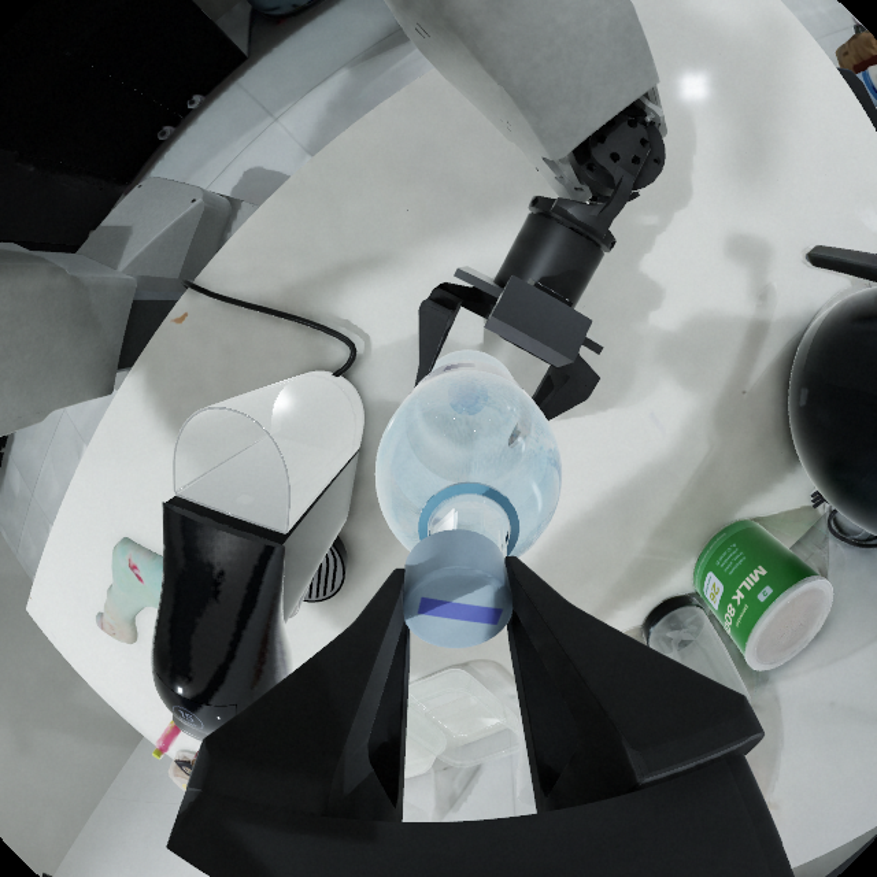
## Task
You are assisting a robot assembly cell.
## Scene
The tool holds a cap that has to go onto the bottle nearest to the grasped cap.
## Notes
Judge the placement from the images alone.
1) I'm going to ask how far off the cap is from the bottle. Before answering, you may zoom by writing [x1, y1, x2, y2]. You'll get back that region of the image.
[340, 490, 520, 670]
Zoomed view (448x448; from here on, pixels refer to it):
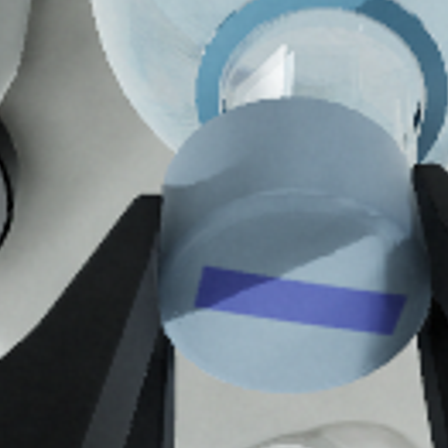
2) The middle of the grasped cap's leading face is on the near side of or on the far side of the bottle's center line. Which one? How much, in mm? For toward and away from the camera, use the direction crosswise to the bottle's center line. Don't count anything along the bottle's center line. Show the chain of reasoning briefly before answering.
Leading end at (288, 204), bottle at (321, 178)
Gap along the axis ≈ 2.1 mm
Pushed straight on, it lands at (288, 194)
Its miss has a component of 17.3 px to the far side
Scale that way ≈ 7.27 px/mm
Offset = 17.3 / 7.27 = 2.4 mm
Final answer: 2.4 mm to the far side
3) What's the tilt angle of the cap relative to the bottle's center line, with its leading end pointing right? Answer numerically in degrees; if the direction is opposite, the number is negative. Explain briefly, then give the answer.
Leading end at (288, 204)
10 mm back along its center line: (292, 260)
If it were straight, that would be at (285, 257)
The difference has a component of 7.2 px right
At about 9.64 px/mm, that's 7.2 / 9.64 = 0.7 mm
Its rear end leans asin(0.7 / 10) = 4° that way, so its leading end points left
Final answer: -4
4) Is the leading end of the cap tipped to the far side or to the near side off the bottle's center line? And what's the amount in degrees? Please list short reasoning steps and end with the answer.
If it were straight, the cap would be seen about 34° from end-on
It's seen about 36° from end-on
Its rear end leans 36 - 34 = 2° to the far side, so its leading end points to the near side
Final answer: 2° to the near side
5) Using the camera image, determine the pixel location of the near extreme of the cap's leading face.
(290, 96)
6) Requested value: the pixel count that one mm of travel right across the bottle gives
8.9
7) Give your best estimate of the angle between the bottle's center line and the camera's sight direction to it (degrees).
33
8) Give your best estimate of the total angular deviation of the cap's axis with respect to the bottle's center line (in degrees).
5
